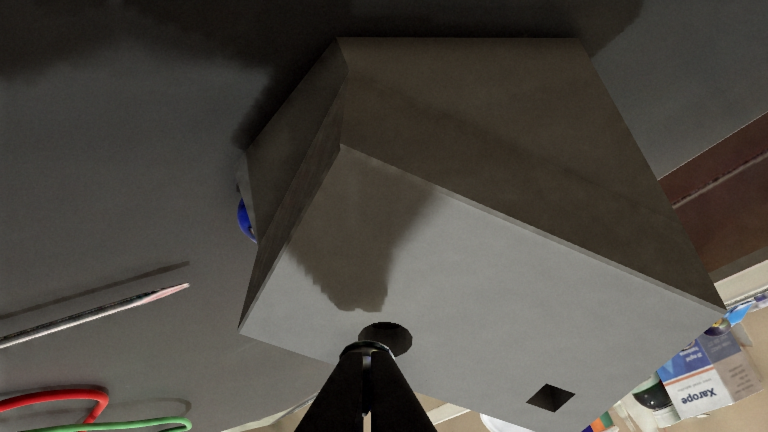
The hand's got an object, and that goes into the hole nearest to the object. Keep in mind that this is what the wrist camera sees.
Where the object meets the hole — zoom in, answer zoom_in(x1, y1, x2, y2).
zoom_in(250, 180, 480, 410)
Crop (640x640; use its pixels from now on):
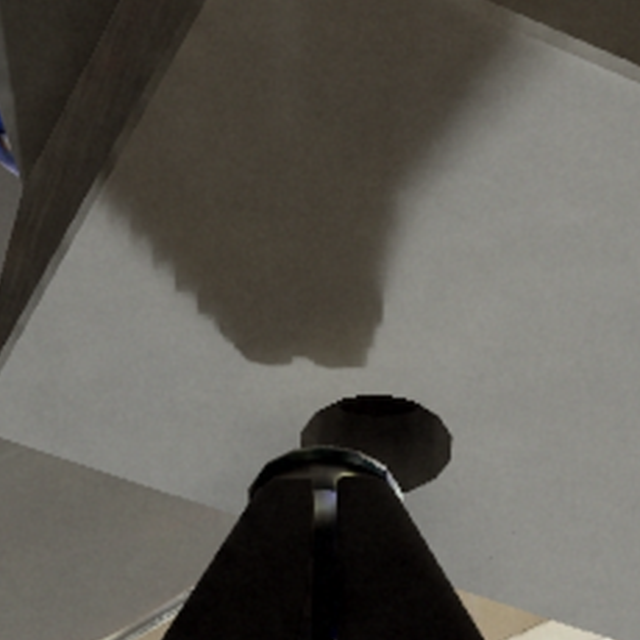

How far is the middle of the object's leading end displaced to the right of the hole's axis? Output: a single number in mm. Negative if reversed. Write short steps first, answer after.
Leading end at [326, 484], hole at [376, 446]
Gap along the axis ≈ 9.6 mm
Pushed straight in, it lands at [331, 375]
Its miss has a component of 47.0 px left
Scale that way ≈ 14.15 px/mm
Offset = 47.0 / 14.15 = 3.3 mm
Answer: -3.3

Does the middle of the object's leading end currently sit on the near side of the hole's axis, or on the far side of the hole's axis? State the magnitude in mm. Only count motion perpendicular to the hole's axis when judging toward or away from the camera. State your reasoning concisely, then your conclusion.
Leading end at [326, 484], hole at [376, 446]
Gap along the axis ≈ 9.6 mm
Pushed straight in, it lands at [331, 375]
Its miss has a component of 69.7 px to the near side
Scale that way ≈ 9.52 px/mm
Offset = 69.7 / 9.52 = 7.3 mm
Answer: 7.3 mm to the near side

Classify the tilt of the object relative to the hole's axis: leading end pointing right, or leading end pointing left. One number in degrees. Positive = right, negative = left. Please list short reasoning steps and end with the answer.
Leading end at [326, 484]
10 mm back along its center line: [319, 613]
If it were straight, that would be at [319, 614]
The difference has a component of 0.1 px left
At about 16.4 px/mm, that's 0.1 / 16.4 = 0.0 mm
Its back end leans asin(0.0 / 10) = 0° that way
Answer: 0
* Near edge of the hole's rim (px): [378, 393]
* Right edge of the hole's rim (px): [453, 449]
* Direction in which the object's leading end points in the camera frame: [0.02, -0.62, 0.78]
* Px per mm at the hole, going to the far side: 9.2
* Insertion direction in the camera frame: [0.02, -0.63, 0.78]
